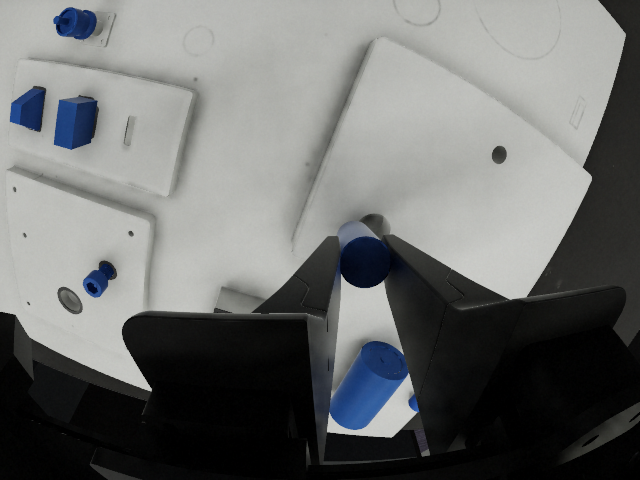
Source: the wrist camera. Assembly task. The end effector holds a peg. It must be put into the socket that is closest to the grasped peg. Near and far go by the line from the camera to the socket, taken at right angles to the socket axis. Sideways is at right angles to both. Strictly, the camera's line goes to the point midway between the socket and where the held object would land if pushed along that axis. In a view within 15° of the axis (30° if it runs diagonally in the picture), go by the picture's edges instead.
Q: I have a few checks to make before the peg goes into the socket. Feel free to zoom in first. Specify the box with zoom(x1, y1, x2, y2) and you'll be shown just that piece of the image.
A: zoom(280, 160, 480, 360)
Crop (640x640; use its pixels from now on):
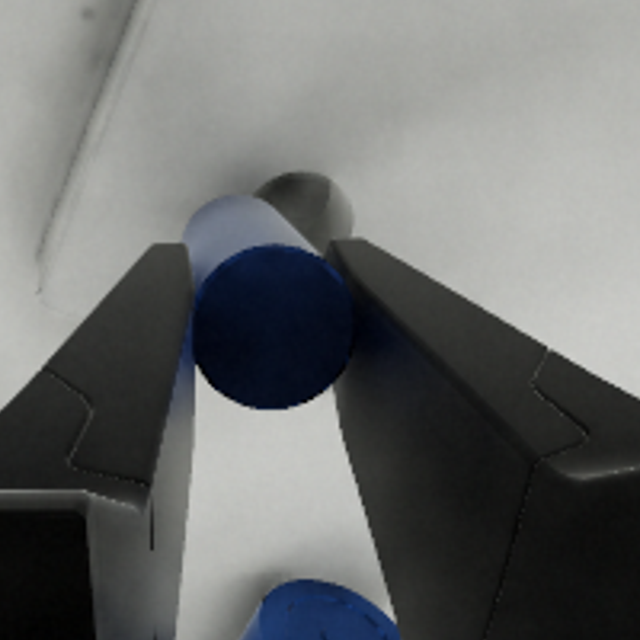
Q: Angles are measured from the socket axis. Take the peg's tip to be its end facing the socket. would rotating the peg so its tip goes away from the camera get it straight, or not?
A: no
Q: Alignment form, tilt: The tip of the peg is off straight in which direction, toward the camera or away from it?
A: The tip is off straight by 18° away from the camera.
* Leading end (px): (236, 250)
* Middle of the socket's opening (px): (297, 226)
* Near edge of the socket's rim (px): (276, 177)
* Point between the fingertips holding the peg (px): (242, 285)
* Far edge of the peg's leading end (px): (259, 300)
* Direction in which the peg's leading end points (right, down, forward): [0.02, -0.15, 0.99]
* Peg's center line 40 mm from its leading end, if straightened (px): (292, 411)
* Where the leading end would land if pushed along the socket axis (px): (232, 240)
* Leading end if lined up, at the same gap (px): (302, 235)
